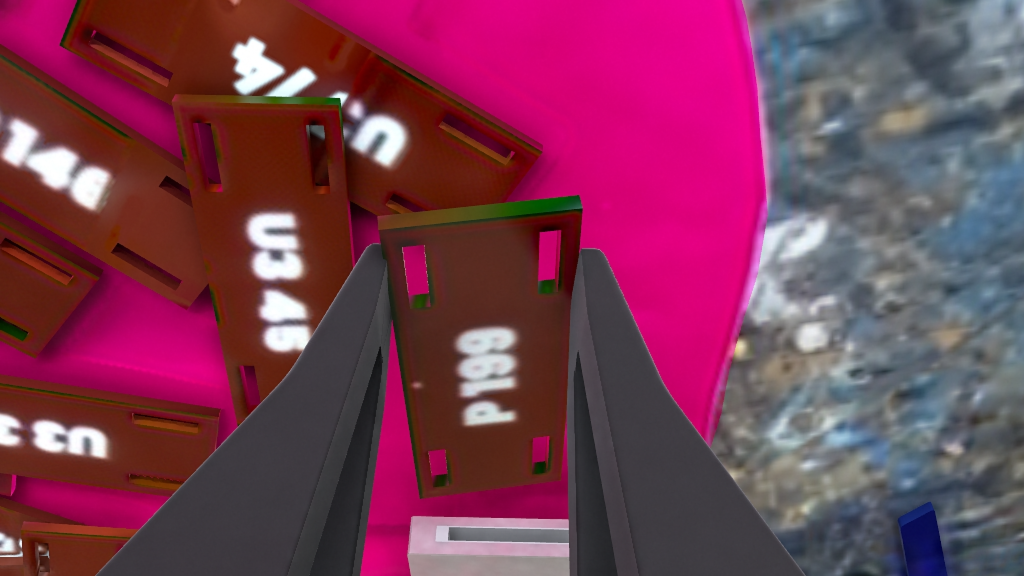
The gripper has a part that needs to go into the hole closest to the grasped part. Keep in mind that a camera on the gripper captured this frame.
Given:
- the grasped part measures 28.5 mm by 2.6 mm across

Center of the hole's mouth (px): (514, 535)
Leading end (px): (489, 483)
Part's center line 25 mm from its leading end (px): (487, 418)
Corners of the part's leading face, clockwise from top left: (418, 487), (558, 469), (560, 480), (419, 499)
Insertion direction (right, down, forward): [0.01, 0.67, 0.74]
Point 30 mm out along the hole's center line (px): (513, 460)
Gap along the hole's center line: 24.6 mm
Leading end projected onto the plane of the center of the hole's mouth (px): (492, 543)
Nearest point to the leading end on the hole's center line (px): (513, 475)
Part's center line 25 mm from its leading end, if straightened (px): (486, 411)
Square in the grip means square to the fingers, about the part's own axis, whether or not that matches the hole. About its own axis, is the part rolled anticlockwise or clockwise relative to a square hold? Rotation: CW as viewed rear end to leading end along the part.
Anticlockwise
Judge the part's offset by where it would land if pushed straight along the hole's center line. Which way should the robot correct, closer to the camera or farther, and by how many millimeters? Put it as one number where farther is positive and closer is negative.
+1.9 mm
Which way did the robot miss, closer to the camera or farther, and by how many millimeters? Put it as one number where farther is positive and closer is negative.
-1.9 mm
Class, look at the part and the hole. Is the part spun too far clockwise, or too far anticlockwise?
anticlockwise
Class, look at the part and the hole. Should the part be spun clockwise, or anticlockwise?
clockwise
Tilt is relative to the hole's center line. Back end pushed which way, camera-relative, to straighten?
Away from the camera.
